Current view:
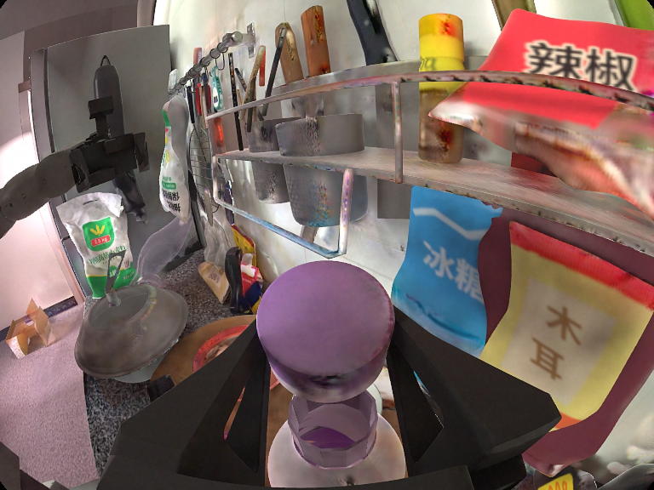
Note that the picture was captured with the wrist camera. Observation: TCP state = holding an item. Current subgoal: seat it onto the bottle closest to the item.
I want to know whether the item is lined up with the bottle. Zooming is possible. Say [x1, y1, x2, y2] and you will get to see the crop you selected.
[170, 200, 460, 490]
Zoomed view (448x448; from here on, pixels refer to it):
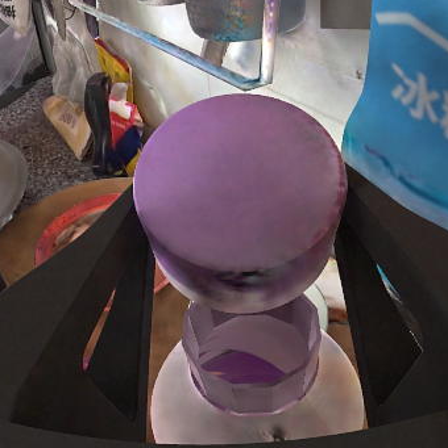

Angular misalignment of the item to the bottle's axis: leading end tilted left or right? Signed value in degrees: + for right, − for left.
-1

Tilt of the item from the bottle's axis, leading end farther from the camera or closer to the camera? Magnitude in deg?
18° farther

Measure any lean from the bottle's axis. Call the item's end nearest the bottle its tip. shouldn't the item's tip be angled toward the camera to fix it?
yes

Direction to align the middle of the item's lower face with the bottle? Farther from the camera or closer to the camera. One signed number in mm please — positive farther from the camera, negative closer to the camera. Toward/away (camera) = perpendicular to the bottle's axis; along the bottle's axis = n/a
-12
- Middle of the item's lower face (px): (242, 225)
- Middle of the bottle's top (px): (250, 327)
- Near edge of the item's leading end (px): (250, 313)
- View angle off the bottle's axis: 29°
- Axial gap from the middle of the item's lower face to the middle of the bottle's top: 35 mm
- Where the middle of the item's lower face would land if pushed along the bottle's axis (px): (248, 295)
